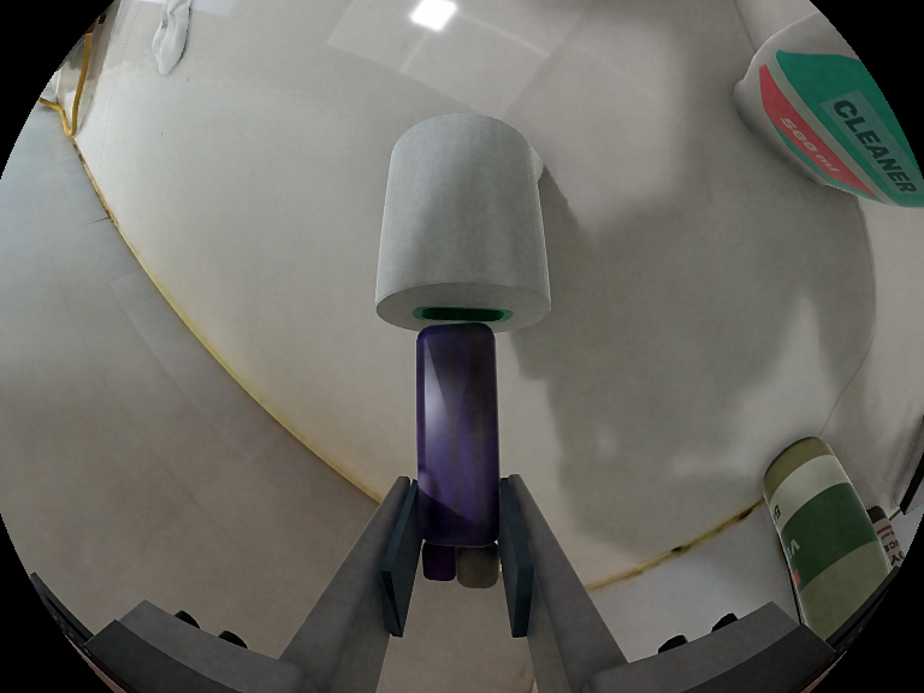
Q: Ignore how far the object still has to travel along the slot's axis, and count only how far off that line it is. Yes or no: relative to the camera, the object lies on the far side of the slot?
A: Yes

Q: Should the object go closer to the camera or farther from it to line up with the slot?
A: Closer

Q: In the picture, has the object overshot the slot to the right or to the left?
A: It has overshot to the left.
